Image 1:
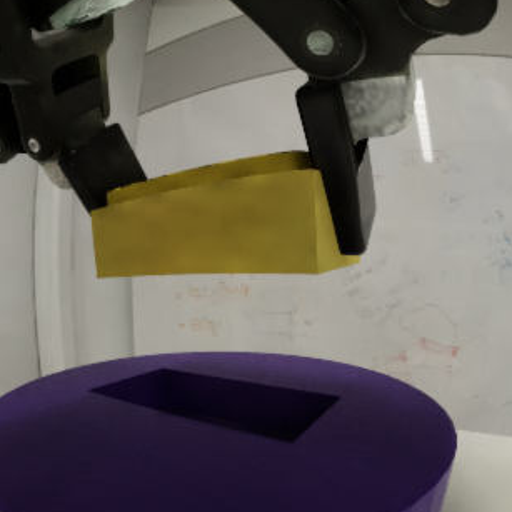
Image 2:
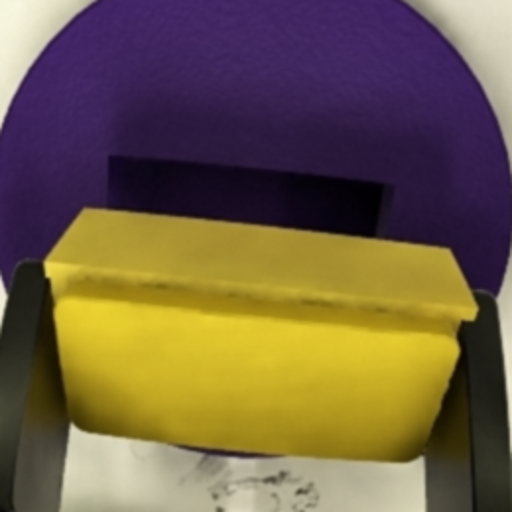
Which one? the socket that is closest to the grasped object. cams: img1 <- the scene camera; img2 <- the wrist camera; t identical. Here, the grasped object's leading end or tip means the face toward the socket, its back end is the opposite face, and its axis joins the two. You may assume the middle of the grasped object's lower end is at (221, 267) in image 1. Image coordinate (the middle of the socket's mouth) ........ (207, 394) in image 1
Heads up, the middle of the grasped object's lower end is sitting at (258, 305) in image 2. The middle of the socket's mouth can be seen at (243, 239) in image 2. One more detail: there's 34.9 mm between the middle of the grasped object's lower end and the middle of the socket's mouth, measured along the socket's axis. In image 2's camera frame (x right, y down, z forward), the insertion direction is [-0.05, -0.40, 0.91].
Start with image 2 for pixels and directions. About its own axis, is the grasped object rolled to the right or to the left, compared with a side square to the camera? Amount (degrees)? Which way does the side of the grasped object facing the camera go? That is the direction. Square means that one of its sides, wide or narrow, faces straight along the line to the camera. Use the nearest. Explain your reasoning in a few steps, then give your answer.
Across its leading end, its midline runs from (87, 286) to (429, 323)
Square to the camera, that would run from (87, 288) to (429, 321)
So it's rolled about 1° to the right
=> 1° right
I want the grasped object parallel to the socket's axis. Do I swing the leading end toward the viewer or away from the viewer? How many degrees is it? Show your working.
If it were straight, the grasped object would be seen about 25° from end-on
It's seen about 33° from end-on
Its back end leans 33 - 25 = 8° away from the viewer, so its leading end points toward the viewer
=> 8° away
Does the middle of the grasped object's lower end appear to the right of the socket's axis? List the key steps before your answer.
Leading end at (258, 305), socket at (243, 239)
Gap along the axis ≈ 34.9 mm
Pushed straight in, it lands at (265, 242)
Its miss has a component of 22.2 px to the right
Scale that way ≈ 4.25 px/mm
Offset = 22.2 / 4.25 = 5.2 mm
=> Yes
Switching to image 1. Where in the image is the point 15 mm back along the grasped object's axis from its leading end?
(218, 209)
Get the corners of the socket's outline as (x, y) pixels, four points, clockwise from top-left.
(86, 390), (162, 368), (341, 396), (292, 442)
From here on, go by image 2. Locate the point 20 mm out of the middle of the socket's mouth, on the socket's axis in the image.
(236, 271)
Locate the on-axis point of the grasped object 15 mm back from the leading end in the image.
(253, 356)
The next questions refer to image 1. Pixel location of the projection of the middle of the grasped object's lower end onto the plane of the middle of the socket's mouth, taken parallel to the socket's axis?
(222, 397)
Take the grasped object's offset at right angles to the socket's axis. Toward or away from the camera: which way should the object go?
Away from the camera
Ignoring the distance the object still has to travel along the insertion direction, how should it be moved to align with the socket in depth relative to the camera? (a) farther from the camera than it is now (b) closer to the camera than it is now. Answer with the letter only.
a
